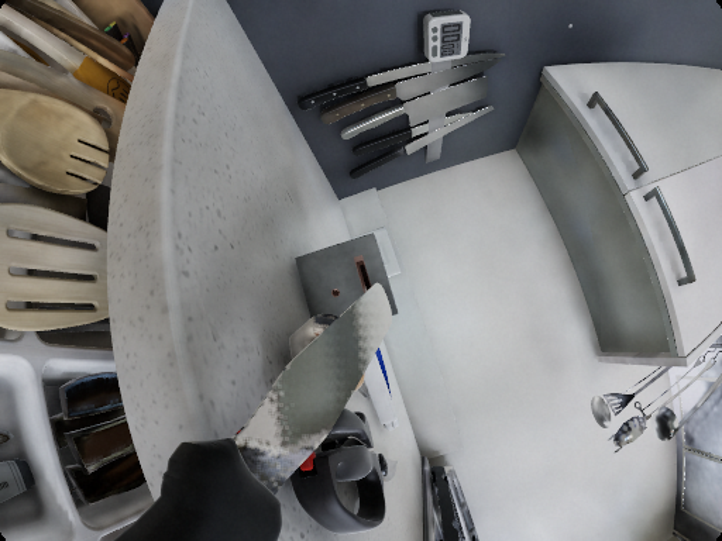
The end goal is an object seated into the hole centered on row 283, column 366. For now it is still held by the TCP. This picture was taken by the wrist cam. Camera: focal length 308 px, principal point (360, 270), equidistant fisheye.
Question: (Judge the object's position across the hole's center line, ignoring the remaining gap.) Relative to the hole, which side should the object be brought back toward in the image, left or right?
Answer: Left
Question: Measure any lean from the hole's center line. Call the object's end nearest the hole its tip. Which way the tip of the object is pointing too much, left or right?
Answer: It points too much to the right.
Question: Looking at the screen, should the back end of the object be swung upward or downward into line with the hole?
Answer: upward
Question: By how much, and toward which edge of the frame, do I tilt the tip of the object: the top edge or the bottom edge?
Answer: 18° toward the bottom edge
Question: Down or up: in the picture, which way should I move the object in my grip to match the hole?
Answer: up
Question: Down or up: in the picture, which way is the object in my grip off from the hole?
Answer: down
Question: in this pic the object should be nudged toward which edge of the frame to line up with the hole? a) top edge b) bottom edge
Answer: a
